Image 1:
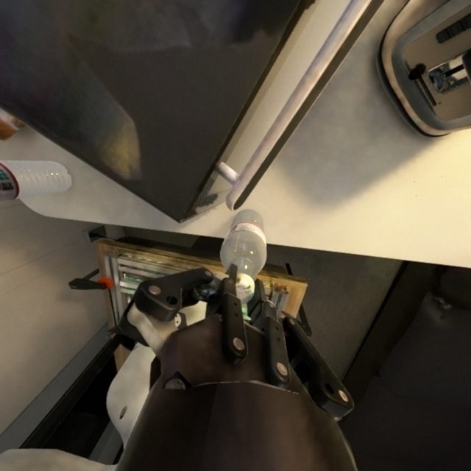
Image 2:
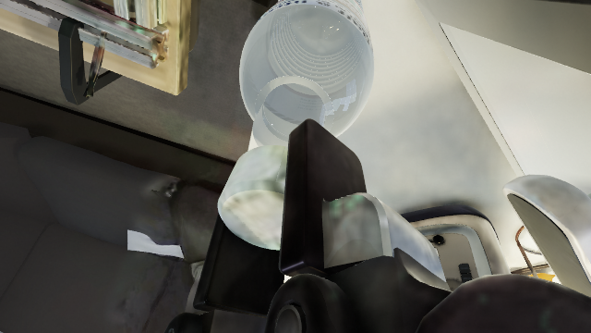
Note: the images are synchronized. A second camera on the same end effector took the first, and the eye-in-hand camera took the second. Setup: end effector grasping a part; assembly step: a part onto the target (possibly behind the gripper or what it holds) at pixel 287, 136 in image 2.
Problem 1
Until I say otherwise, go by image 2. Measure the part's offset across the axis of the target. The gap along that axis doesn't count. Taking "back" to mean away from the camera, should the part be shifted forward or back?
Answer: forward

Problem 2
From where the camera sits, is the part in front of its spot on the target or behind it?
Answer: behind

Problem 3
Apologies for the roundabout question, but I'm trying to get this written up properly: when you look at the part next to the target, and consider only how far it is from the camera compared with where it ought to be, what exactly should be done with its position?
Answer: Move it closer to the camera

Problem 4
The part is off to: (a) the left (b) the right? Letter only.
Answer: b

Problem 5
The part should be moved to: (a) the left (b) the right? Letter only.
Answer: a

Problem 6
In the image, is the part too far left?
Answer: No
